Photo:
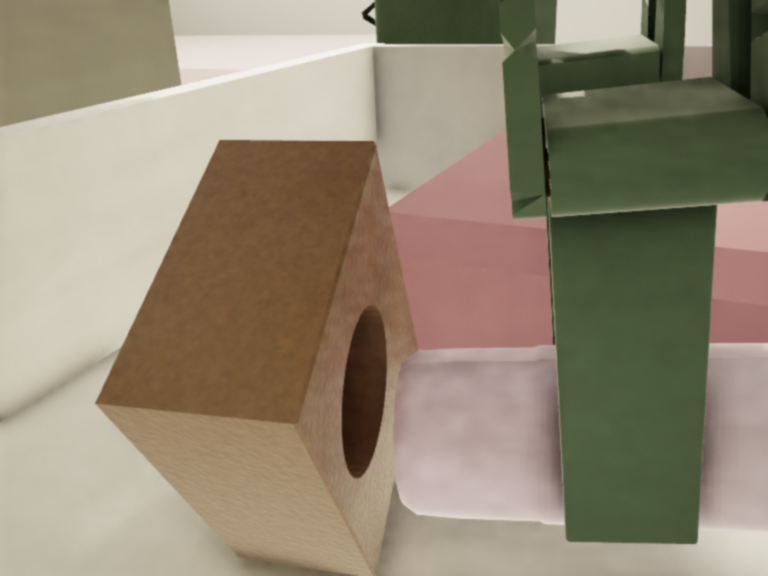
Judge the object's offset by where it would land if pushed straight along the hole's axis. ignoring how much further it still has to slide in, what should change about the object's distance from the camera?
make it closer

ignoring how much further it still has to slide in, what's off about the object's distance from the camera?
it's too far

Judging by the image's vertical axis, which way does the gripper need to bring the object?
Up

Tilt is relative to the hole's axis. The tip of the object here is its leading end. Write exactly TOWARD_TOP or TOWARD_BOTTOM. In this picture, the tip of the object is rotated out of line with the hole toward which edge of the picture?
TOWARD_BOTTOM

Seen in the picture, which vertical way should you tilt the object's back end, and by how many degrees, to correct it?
Down, 4.9°

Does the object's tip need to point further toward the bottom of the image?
No
